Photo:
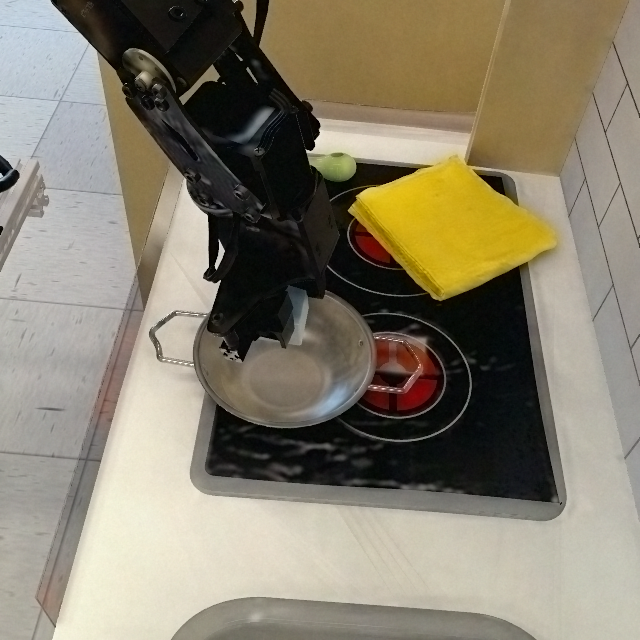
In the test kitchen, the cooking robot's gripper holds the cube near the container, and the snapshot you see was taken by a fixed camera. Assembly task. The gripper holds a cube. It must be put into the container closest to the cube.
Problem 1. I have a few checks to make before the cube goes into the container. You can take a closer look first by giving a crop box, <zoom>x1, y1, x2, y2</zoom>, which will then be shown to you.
<zoom>130, 220, 430, 520</zoom>
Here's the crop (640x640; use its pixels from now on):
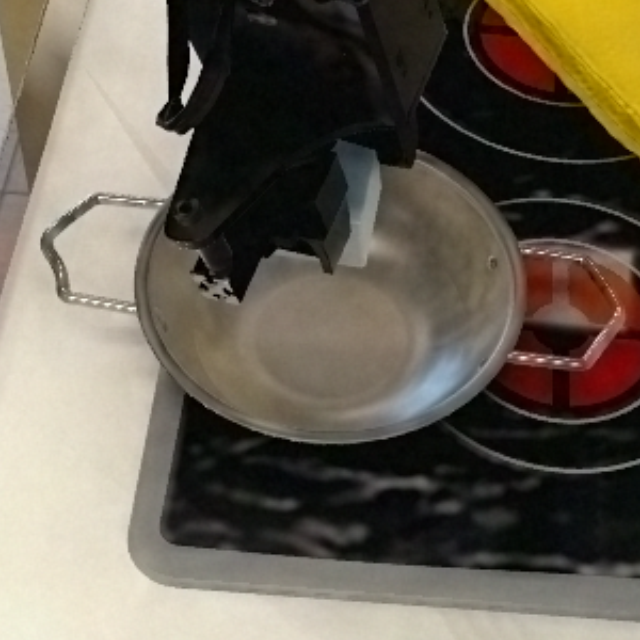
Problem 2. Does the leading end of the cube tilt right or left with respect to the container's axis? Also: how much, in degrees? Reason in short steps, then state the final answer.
Leading end at (325, 220)
10 mm back along its center line: (322, 201)
If it were straight, that would be at (326, 195)
The difference has a component of 3.1 px left
At about 4.0 px/mm, that's 3.1 / 4.0 = 0.8 mm
Its tail end leans asin(0.8 / 10) = 5° that way, so its leading end points right
Answer: right, 5 degrees
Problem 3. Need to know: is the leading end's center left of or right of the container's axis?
left
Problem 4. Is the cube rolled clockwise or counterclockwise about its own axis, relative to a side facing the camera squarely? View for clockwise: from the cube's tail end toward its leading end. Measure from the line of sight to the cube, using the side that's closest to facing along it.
clockwise
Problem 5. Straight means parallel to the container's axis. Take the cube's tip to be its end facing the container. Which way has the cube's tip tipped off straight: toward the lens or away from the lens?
Away from the lens, by 11°.
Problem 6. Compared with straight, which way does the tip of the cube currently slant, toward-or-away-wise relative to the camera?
Away from the camera
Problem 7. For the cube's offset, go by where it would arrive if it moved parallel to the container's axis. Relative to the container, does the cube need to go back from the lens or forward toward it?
Forward toward the lens, 13.5 mm.
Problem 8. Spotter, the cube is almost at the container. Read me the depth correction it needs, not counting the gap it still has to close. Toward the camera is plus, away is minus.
+13.5 mm
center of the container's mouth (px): (331, 273)
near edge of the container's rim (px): (325, 429)
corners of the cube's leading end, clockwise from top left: (286, 173), (382, 186), (365, 269), (267, 255)
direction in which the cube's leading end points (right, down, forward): [0.01, 0.49, 0.87]
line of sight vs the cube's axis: 29 degrees
